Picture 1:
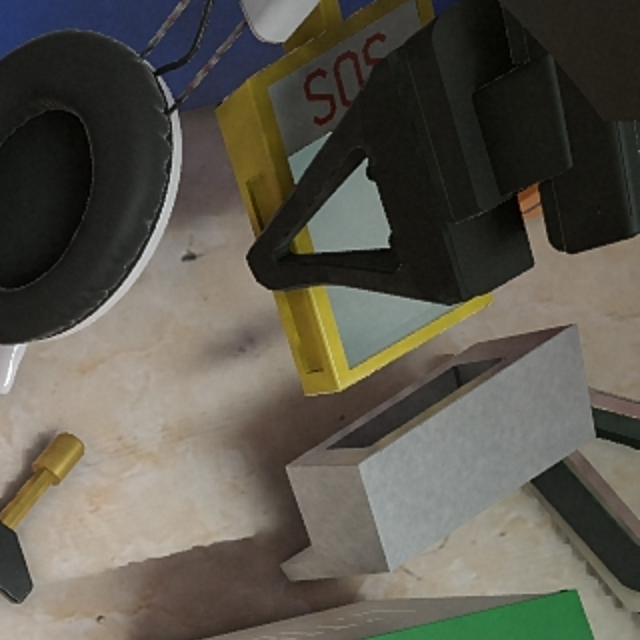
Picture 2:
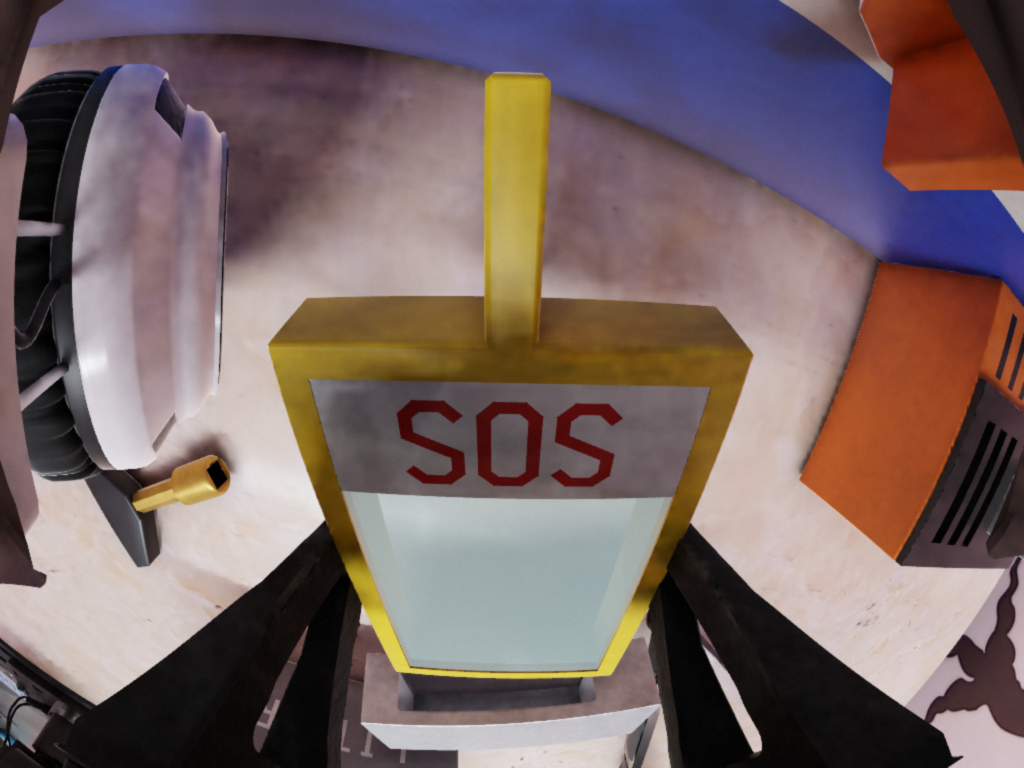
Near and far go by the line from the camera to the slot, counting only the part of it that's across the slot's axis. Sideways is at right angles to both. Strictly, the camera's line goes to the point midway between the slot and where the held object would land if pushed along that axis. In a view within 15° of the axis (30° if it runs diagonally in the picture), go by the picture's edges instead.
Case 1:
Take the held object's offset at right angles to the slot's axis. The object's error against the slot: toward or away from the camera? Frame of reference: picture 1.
Away

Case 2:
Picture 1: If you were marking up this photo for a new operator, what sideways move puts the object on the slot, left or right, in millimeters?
Right, 1.1 mm

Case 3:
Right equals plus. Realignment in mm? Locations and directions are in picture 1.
1.1 mm
